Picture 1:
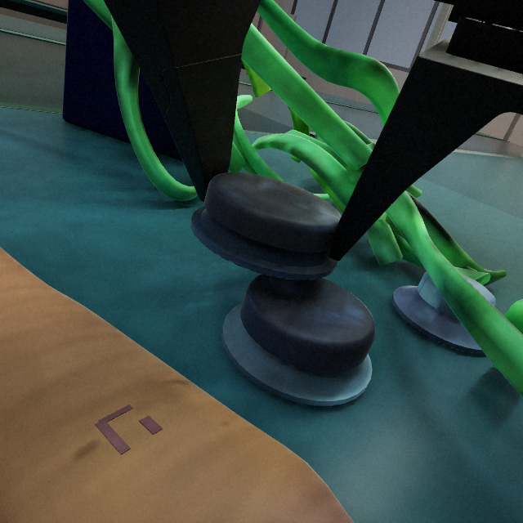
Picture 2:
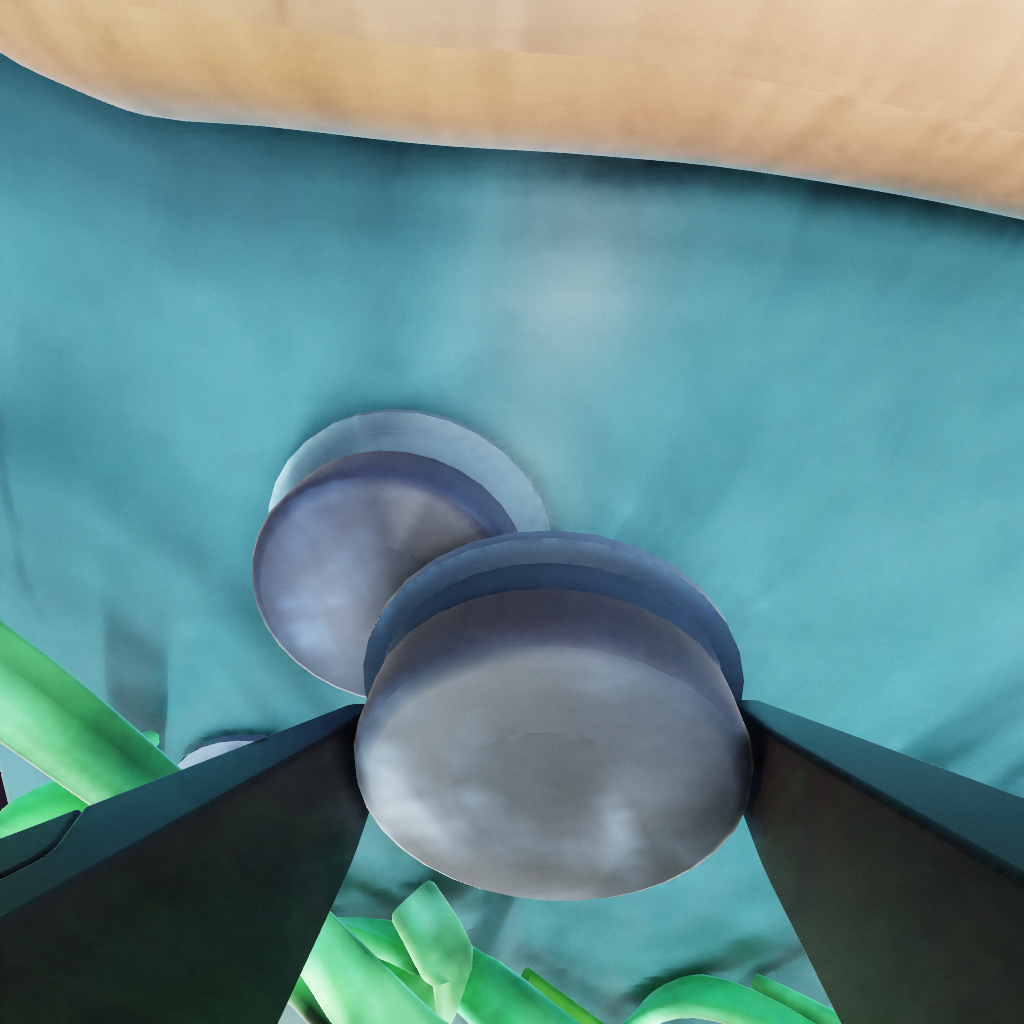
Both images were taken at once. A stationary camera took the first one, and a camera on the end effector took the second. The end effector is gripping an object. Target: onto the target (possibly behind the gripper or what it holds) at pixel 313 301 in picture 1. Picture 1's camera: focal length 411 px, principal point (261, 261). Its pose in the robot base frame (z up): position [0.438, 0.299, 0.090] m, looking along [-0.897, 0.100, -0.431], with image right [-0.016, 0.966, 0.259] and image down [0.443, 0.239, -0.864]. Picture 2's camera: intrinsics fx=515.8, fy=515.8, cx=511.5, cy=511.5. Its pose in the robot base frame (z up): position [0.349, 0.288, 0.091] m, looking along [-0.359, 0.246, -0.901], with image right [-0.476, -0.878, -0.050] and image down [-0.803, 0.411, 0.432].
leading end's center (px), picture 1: (264, 241)
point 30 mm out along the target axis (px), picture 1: (343, 222)
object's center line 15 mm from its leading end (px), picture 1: (276, 204)
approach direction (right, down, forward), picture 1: [-0.26, 0.86, 0.43]
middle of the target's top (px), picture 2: (384, 606)
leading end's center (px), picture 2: (548, 685)
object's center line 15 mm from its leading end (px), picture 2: (548, 774)
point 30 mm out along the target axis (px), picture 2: (312, 765)
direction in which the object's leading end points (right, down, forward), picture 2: [0.07, -0.46, 0.89]
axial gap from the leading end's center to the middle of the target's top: 9 mm
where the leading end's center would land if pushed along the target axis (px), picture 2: (547, 647)
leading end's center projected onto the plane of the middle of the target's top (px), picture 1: (258, 261)

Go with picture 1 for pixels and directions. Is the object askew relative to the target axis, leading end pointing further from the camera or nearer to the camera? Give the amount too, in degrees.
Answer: nearer, 1.4°

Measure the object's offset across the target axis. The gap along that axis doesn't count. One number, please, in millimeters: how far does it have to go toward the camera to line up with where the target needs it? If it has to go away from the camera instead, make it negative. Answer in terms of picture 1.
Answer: +15 mm

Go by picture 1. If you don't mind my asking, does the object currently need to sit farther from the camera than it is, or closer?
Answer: closer

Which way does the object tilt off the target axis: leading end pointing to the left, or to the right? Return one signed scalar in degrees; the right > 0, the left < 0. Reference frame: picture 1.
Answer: -1.4

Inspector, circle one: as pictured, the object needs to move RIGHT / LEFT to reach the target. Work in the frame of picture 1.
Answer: Right

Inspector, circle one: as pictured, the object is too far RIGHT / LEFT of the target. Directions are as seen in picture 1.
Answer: Left

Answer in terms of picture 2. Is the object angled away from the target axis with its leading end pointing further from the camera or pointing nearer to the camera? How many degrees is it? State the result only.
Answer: nearer, 1.9°

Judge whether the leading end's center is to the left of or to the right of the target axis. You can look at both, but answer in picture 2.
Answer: right

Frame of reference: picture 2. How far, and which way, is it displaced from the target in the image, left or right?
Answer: 28 mm right
